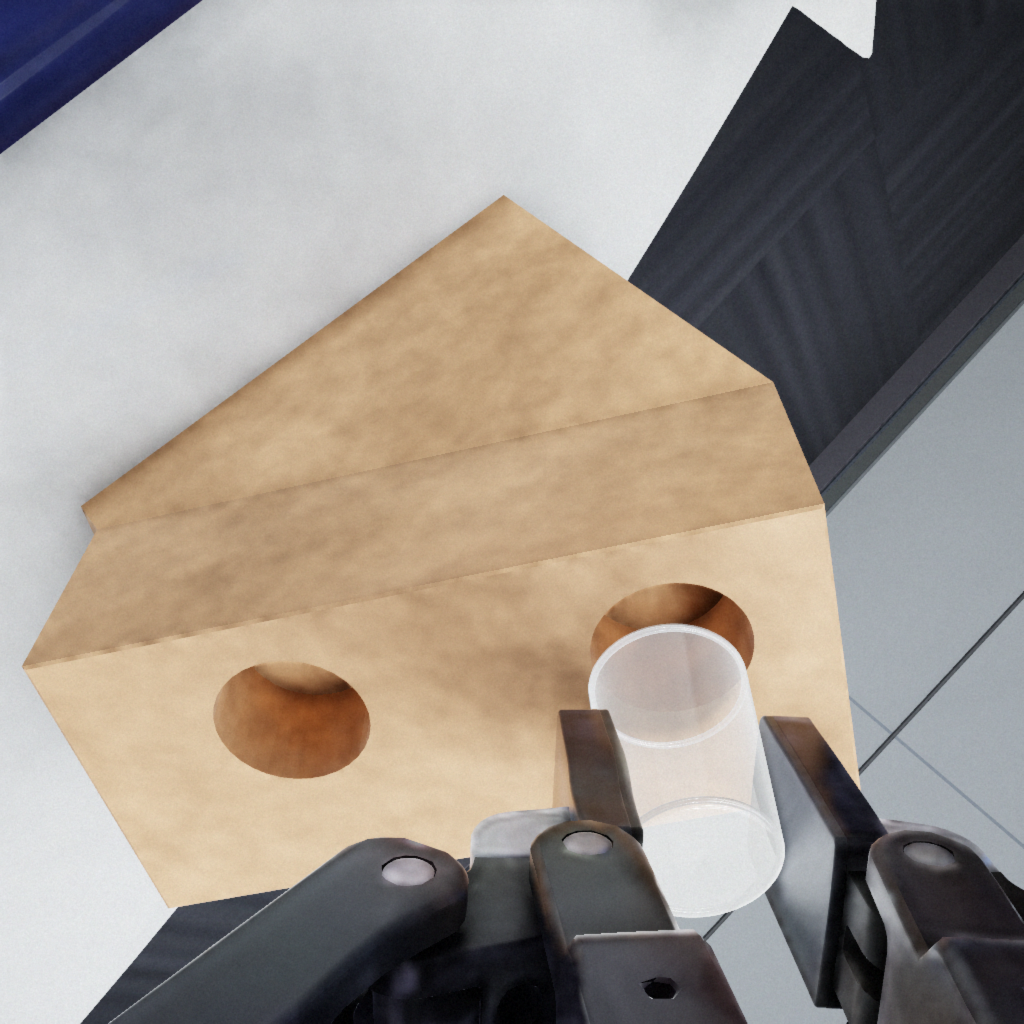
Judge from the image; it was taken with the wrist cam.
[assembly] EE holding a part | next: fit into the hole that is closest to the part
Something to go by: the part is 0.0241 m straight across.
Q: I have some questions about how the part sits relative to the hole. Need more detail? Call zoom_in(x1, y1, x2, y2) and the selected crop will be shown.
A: zoom_in(470, 510, 910, 950)
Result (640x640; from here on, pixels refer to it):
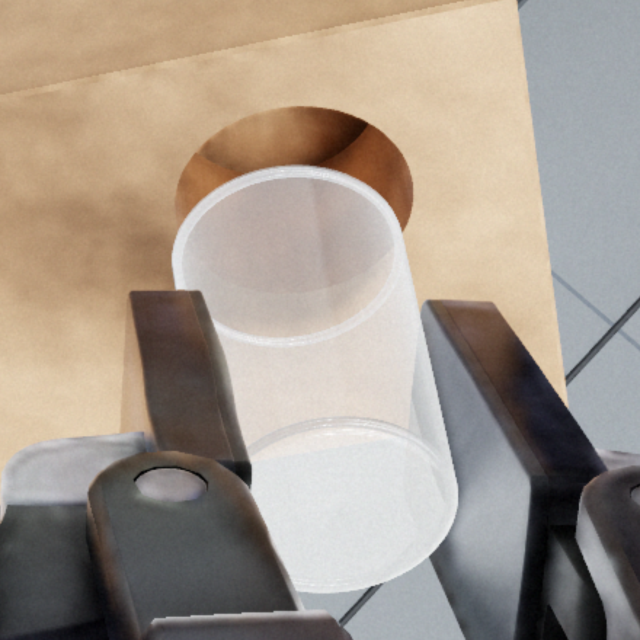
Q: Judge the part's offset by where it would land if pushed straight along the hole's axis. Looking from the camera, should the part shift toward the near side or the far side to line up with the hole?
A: Near side
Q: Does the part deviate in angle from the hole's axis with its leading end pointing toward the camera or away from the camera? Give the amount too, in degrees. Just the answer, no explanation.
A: 0°
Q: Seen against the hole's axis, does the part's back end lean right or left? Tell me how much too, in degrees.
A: 1° right
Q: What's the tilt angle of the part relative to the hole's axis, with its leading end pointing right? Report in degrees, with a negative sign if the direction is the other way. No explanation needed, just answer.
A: -1
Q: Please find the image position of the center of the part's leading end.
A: (287,256)
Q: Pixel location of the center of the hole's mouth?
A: (293,203)
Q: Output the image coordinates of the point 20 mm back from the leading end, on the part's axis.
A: (313,395)
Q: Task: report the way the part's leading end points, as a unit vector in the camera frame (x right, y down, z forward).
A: [-0.01, -0.53, 0.85]
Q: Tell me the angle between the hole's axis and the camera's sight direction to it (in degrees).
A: 39
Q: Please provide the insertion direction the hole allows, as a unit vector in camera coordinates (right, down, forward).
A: [0.00, -0.53, 0.85]
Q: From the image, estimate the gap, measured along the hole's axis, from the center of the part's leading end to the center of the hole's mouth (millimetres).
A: 2
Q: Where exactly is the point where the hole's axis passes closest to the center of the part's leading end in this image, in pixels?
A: (296,216)
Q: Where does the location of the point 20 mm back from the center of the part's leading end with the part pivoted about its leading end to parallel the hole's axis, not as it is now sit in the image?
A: (310,396)
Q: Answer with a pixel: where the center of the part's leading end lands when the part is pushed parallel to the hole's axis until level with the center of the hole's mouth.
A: (285,243)
